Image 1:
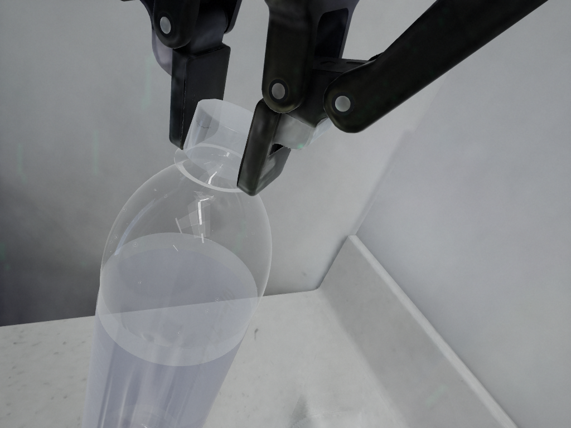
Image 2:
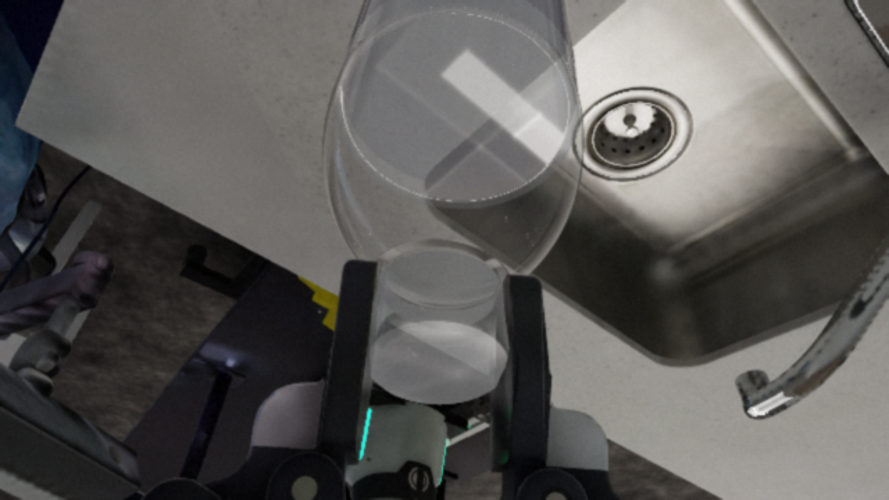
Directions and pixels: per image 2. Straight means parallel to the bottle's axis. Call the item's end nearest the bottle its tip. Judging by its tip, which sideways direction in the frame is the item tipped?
Left
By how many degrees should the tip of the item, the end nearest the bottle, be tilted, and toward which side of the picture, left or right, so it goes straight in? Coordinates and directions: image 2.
3° to the right
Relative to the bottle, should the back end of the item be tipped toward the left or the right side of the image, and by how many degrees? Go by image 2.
Toward the left side, 3 degrees
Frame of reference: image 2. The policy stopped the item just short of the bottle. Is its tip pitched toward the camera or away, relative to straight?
Its tip is pitched away from the camera.
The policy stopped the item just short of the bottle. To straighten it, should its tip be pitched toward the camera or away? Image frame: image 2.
Its tip should be pitched toward the camera.
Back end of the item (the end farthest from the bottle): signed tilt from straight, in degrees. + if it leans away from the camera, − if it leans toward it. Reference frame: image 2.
-5°
